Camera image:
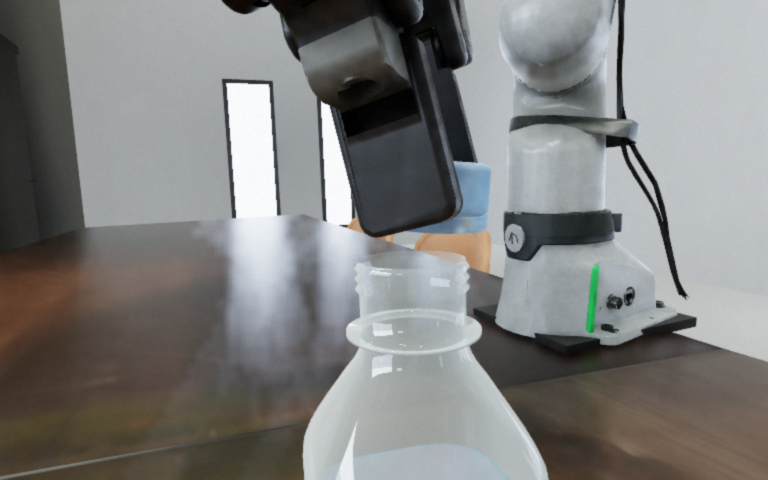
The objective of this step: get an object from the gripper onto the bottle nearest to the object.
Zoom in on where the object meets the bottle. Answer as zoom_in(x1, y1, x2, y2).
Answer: zoom_in(260, 110, 520, 370)
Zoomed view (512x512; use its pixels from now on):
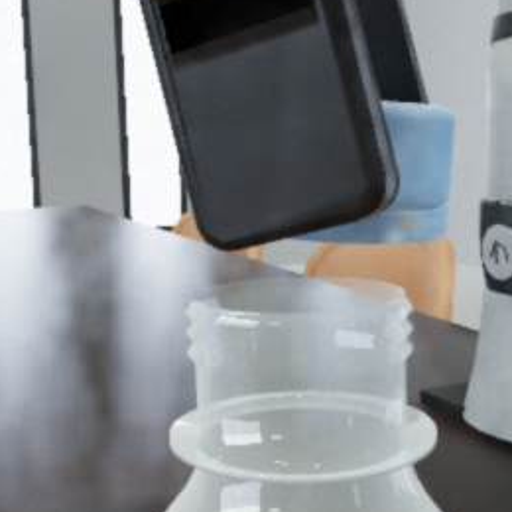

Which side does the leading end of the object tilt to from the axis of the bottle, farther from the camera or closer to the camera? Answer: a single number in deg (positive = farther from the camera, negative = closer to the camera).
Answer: 2

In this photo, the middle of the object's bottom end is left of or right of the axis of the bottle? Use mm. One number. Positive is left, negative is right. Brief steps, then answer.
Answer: Leading end at [321, 225], bottle at [298, 298]
Gap along the axis ≈ 7.9 mm
Pushed straight on, it lands at [322, 287]
Its miss has a component of 24.5 px right
Scale that way ≈ 8.13 px/mm
Offset = 24.5 / 8.13 = 3.0 mm
=> -3.0

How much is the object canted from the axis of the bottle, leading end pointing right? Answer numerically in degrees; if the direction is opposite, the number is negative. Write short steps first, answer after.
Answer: Leading end at [321, 225]
10 mm back along its center line: [327, 145]
If it were straight, that would be at [319, 145]
The difference has a component of 8.0 px right
At about 8.07 px/mm, that's 8.0 / 8.07 = 1.0 mm
Its rear end leans asin(1.0 / 10) = 6° that way, so its leading end points left
=> -6

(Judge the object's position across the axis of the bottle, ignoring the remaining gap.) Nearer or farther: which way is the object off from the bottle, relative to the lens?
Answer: Farther

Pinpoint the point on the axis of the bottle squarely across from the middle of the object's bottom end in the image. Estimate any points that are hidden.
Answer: [296, 232]
